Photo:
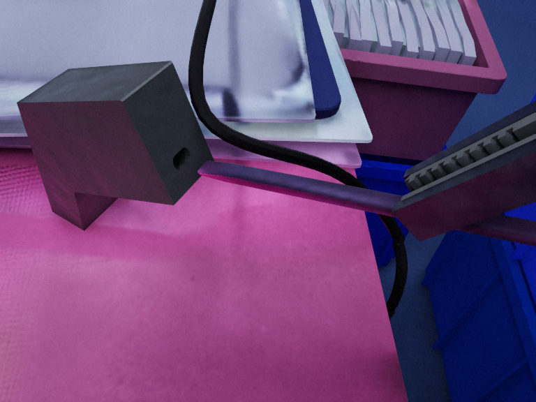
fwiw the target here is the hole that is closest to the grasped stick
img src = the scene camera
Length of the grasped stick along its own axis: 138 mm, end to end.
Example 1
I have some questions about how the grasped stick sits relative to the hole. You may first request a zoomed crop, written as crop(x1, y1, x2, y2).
crop(150, 110, 290, 250)
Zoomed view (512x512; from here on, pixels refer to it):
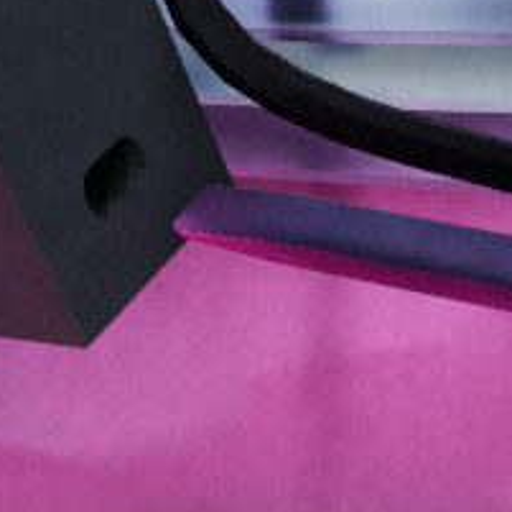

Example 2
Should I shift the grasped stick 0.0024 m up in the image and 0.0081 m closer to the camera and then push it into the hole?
Not yet. Tilt the grasped stick's rear end 6° up in the image and 10° closer to the camera, pivoting on its leading end. Then make that move, and slide it straight in.
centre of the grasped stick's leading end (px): (188, 208)
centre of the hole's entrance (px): (115, 177)
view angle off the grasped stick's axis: 59°
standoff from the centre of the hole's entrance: 0.0020 m
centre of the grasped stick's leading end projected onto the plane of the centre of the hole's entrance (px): (172, 207)
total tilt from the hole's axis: 12°
